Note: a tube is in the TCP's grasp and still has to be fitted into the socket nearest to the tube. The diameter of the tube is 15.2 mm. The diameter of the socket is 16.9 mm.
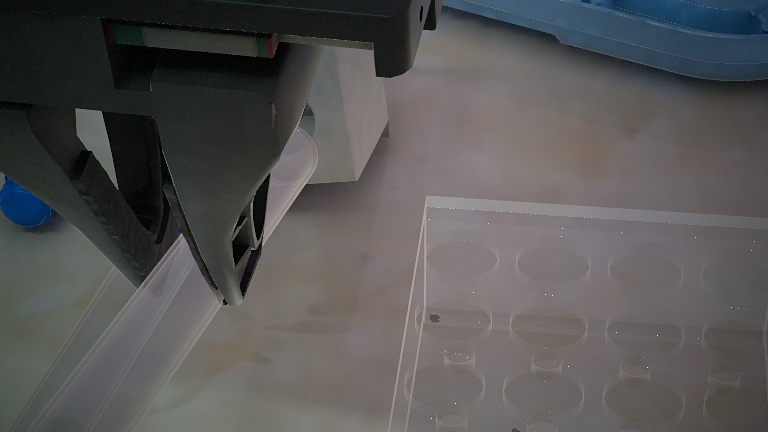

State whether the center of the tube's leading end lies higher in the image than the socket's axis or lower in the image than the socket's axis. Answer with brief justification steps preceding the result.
Leading end at (285, 154), socket at (279, 121)
Gap along the axis ≈ 7.9 mm
Pushed straight in, it lands at (293, 141)
Its miss has a component of 19.0 px down in the image
Scale that way ≈ 3.99 px/mm
Offset = 19.0 / 3.99 = 4.8 mm
=> Lower

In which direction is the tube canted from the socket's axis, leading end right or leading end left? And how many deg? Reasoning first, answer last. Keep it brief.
Leading end at (285, 154)
50 mm back along its center line: (226, 234)
If it were straight, that would be at (228, 246)
The difference has a component of 1.7 px left
At about 4.74 px/mm, that's 1.7 / 4.74 = 0.4 mm
Its tail end leans asin(0.4 / 50) = 0° that way
=> 0 degrees

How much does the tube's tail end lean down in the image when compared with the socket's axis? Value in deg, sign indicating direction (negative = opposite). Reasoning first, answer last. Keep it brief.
Leading end at (285, 154)
50 mm back along its center line: (226, 234)
If it were straight, that would be at (228, 246)
The difference has a component of 11.8 px up in the image
At about 4.41 px/mm, that's 11.8 / 4.41 = 2.7 mm
Its tail end leans asin(2.7 / 50) = 3° that way, so its leading end points down in the image
=> -3
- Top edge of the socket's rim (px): (279, 87)
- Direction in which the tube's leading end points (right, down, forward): [0.19, -0.36, 0.91]
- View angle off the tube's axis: 24 degrees
